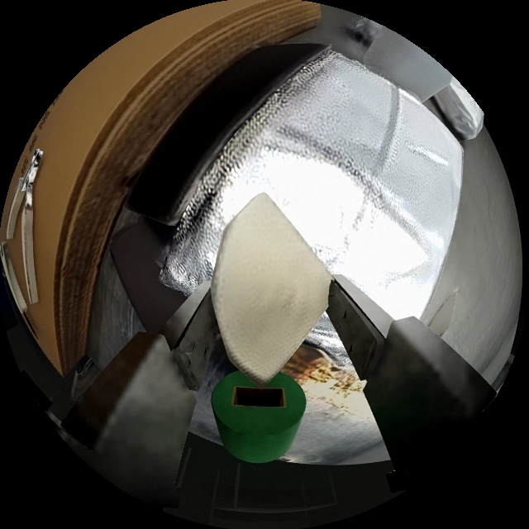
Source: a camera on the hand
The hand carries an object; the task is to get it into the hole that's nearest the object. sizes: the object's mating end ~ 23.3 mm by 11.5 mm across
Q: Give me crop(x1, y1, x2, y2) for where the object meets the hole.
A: crop(110, 130, 400, 420)
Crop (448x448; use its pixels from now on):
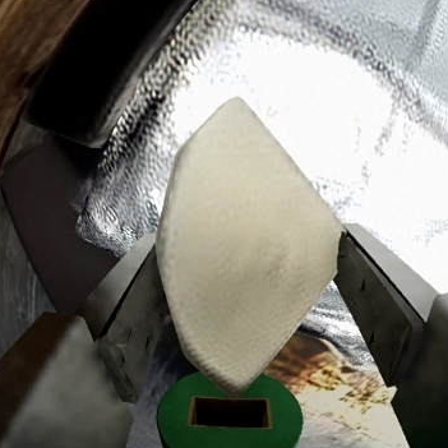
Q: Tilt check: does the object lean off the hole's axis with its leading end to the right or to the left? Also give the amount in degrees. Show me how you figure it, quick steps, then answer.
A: Leading end at (229, 387)
50 mm back along its center line: (234, 225)
If it were straight, that would be at (235, 225)
The difference has a component of 0.7 px to the left
At about 4.48 px/mm, that's 0.7 / 4.48 = 0.2 mm
Its back end leans asin(0.2 / 50) = 0° that way
Answer: 0°
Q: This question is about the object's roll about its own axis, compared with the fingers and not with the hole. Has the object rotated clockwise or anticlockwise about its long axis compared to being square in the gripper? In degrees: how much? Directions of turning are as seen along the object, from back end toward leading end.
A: Anticlockwise, 18°
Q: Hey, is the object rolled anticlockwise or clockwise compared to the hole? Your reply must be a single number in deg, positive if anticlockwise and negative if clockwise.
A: +18
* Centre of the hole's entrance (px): (230, 412)
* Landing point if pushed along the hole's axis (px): (228, 413)
